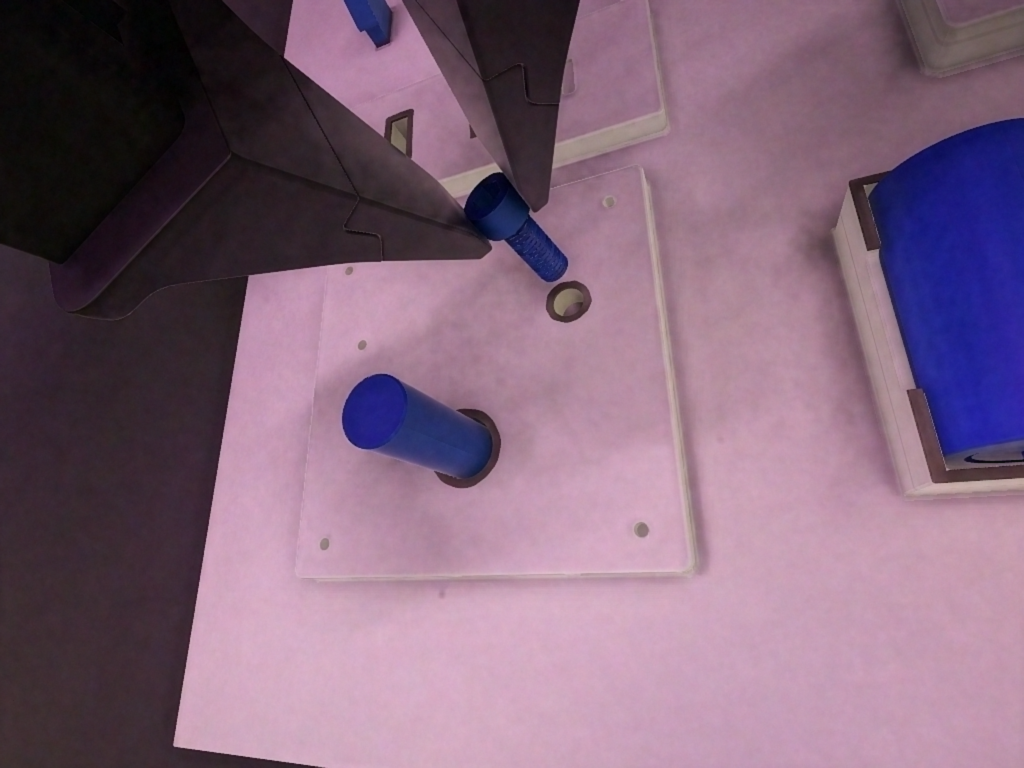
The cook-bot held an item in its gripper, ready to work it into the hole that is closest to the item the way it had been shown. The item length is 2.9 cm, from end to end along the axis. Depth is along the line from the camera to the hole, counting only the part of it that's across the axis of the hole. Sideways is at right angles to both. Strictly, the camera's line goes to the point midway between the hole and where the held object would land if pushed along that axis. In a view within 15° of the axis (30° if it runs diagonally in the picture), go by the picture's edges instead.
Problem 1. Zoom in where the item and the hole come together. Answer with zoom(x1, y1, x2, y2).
zoom(440, 170, 620, 350)
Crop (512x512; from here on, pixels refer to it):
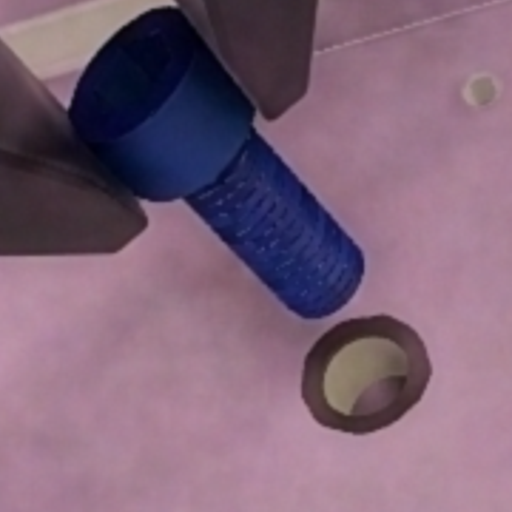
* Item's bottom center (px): (326, 281)
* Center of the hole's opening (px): (364, 374)
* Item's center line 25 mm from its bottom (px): (155, 105)
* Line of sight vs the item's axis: 49.8°
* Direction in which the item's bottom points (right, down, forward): [0.59, 0.40, 0.70]
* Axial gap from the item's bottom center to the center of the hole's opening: 13 mm
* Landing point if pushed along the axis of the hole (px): (366, 345)
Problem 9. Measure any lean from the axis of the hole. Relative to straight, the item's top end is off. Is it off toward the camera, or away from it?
away
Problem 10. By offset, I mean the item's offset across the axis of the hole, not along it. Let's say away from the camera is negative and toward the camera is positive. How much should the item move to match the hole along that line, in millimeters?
+2 mm
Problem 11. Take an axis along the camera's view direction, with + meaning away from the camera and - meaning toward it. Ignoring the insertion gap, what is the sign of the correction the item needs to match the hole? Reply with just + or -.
-
